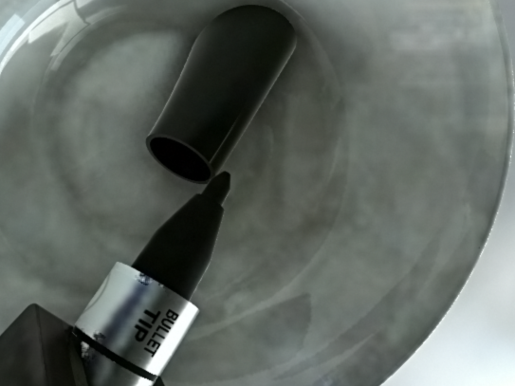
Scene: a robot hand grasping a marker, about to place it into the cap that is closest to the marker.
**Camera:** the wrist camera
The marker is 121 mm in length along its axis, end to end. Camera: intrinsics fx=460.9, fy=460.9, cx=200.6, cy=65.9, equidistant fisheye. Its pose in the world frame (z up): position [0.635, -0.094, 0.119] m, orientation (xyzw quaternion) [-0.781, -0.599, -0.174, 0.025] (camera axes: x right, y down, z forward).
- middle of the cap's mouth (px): (179, 160)
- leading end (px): (227, 172)
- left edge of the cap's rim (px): (150, 142)
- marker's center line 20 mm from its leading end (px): (169, 268)
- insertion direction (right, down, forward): [0.47, -0.67, 0.58]
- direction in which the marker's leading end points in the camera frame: [0.49, -0.70, 0.53]
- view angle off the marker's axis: 68°
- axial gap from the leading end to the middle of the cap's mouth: 0.9 mm
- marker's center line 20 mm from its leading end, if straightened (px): (171, 268)
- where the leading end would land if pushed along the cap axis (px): (229, 168)
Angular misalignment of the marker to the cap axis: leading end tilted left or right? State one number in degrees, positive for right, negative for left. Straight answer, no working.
1
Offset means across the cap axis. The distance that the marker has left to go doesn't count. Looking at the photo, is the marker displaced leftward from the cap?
No
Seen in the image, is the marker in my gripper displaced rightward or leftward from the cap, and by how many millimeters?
Rightward, 8.8 mm
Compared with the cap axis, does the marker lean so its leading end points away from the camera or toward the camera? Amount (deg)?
4° toward
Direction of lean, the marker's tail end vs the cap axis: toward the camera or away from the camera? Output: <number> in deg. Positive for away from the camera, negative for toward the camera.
4
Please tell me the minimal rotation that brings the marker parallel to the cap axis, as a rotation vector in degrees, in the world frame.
[-3, -2, -1]
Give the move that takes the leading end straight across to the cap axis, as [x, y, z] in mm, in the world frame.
[-0.3, -6.7, -9.7]
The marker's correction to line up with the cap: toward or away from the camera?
Away
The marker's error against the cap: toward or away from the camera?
Toward
